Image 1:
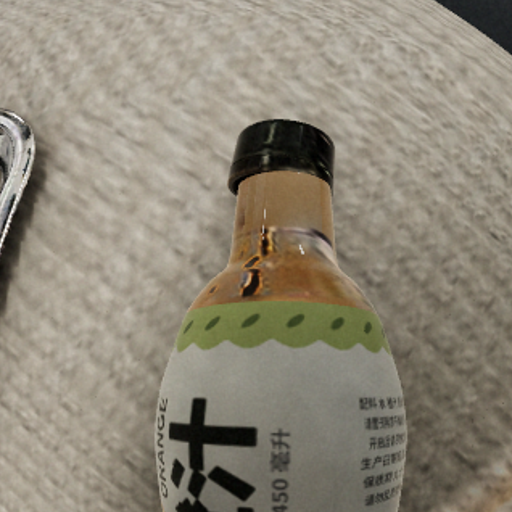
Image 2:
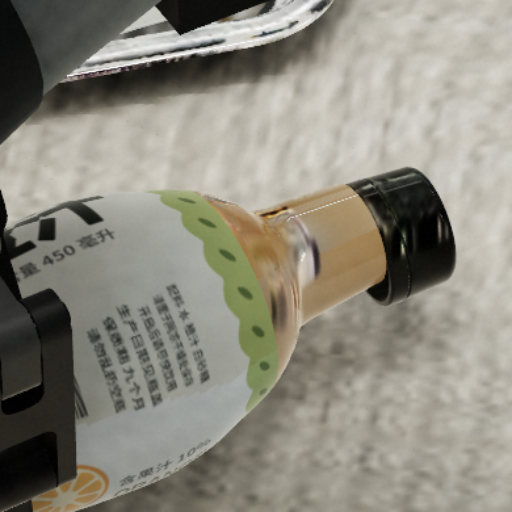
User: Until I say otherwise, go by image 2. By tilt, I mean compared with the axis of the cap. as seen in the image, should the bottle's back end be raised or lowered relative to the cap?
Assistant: it should be raised.

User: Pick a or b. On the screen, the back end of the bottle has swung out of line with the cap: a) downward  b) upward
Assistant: a

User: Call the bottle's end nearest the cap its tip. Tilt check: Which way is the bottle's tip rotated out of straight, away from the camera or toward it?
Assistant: The tip is rotated 4° away from the camera.

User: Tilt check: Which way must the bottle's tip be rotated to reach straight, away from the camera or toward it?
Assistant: The tip must be rotated 4° toward the camera.

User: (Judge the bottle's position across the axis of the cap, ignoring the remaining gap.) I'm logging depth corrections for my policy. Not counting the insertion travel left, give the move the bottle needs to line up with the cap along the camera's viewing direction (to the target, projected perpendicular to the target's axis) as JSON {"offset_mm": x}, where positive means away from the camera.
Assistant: {"offset_mm": 6}

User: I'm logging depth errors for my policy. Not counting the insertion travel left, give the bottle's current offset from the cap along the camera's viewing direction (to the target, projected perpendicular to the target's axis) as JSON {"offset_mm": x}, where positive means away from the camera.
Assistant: {"offset_mm": -6}

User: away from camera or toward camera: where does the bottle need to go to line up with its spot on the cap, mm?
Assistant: away from camera, 6 mm

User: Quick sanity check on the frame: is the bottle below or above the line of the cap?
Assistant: Above
